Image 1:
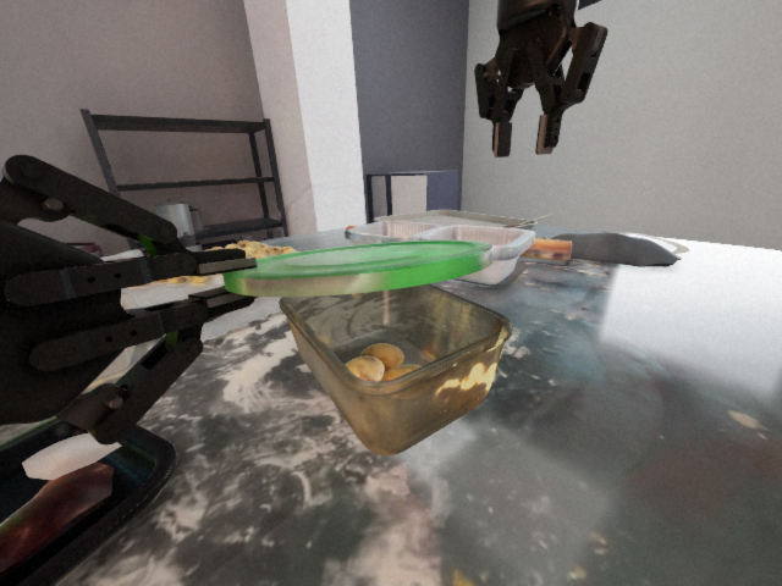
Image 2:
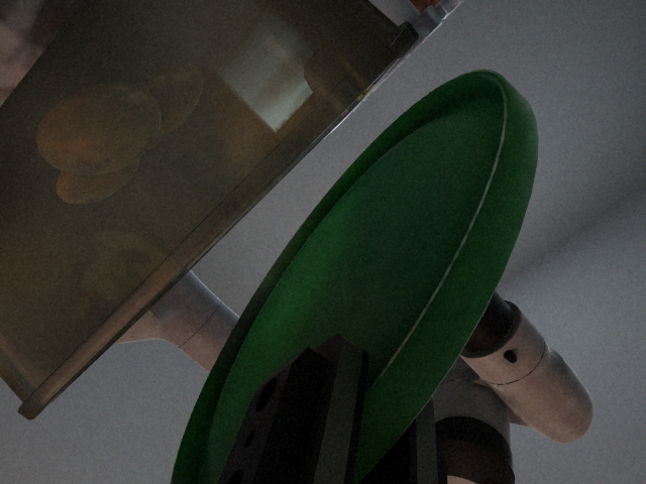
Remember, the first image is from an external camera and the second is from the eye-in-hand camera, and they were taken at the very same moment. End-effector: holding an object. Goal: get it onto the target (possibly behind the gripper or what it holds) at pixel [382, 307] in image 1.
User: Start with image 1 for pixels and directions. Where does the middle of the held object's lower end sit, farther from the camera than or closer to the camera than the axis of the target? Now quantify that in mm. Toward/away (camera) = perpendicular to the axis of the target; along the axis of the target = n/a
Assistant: 4 mm farther
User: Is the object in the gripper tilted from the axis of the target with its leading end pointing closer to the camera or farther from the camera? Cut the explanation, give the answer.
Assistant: closer
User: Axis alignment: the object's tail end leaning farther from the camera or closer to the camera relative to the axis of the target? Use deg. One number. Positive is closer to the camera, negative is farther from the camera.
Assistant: -9
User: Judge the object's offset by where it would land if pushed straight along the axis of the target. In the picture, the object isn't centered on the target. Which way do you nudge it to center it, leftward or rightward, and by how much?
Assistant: Rightward, 13 mm
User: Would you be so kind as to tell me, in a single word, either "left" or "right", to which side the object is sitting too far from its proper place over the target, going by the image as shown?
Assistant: left
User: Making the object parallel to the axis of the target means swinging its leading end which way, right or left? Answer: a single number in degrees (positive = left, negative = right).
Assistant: +2
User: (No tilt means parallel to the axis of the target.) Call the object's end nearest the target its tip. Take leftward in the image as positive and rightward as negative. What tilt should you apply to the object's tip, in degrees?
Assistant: 2°
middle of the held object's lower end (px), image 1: (363, 266)
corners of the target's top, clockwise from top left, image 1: (272, 295), (390, 267), (529, 324), (363, 403)
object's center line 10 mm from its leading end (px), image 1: (361, 253)
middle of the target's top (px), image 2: (240, 218)
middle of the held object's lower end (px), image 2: (310, 266)
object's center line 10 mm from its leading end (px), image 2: (328, 278)
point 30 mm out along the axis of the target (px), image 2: (287, 264)
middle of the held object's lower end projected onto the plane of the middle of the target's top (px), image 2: (251, 207)
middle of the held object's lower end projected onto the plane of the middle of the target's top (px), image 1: (366, 307)
